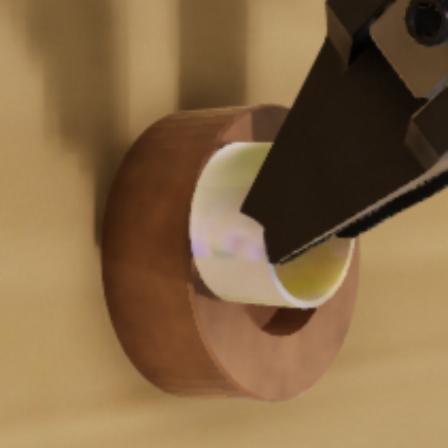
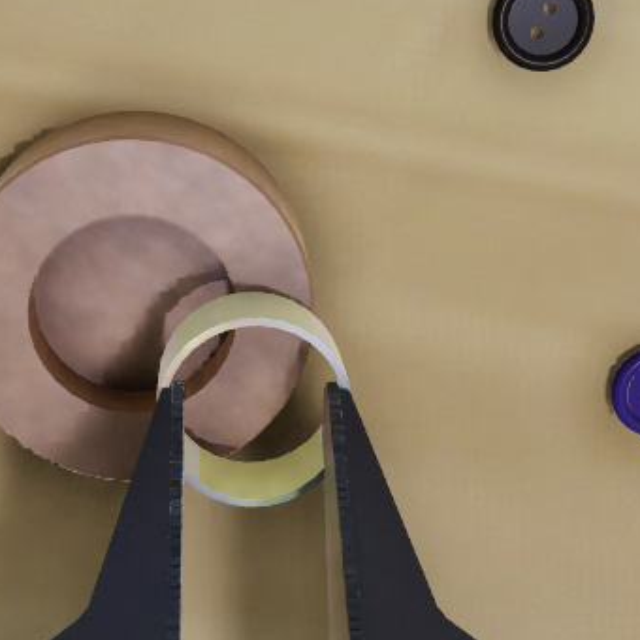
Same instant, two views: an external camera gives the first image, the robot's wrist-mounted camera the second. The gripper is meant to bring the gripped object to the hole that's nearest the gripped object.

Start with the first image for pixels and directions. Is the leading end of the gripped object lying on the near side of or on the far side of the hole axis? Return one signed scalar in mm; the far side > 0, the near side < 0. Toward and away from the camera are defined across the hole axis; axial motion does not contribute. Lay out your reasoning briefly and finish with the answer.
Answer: The first image: leading end at [239, 221], hole at [281, 250]
The second image: leading end at [251, 381], hole at [132, 315]
Let g be the gap along the axis, d the offset away from the first image's camera, and s the offset downward in the first image
s ≈ -3.8 mm
In the first image it looks -5.2 mm out along the axis: 0.81 g + 0.58 d + 0.01 s = -5.2
In the second image it looks 13.4 mm across the axis (right is positive): -1.0 d + 0.03 s = 13.4
Solving: g = 3.3 mm, d = -13.5 mm
Answer: -13.5
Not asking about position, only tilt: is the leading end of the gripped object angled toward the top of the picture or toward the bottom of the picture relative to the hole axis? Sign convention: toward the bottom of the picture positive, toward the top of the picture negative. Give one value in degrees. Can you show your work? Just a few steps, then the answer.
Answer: Leading end at [239, 221]
10 mm back along its center line: [305, 224]
If it were straight, that would be at [305, 219]
The difference has a component of 5.6 px toward the bottom of the picture
At about 8.41 px/mm, that's 5.6 / 8.41 = 0.7 mm
Its back end leans asin(0.7 / 10) = 4° that way, so its leading end points toward the top of the picture
Answer: -4
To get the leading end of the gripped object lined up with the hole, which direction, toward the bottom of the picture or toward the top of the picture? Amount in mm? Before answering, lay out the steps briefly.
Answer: Leading end at [239, 221], hole at [281, 250]
Gap along the axis ≈ 3.4 mm
Pushed straight in, it lands at [218, 222]
Its miss has a component of 29.7 px toward the top of the picture
Scale that way ≈ 7.87 px/mm
Offset = 29.7 / 7.87 = 3.8 mm
Answer: down, 3.8 mm
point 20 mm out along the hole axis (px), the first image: [411, 247]
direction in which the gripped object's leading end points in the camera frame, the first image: [-0.81, 0.05, 0.58]
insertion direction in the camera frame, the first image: [-0.81, 0.12, 0.57]
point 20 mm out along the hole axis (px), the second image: [122, 381]
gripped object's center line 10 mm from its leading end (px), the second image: [254, 410]
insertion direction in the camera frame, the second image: [-0.05, -0.27, 0.96]
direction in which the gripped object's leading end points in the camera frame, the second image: [-0.06, -0.21, 0.98]
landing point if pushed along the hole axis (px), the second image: [250, 370]
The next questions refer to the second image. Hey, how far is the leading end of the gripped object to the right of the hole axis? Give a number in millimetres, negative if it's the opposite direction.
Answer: 12.8
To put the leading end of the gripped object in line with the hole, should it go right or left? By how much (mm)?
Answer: left, 12.8 mm
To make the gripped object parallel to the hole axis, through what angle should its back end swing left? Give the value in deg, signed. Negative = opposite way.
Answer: 1
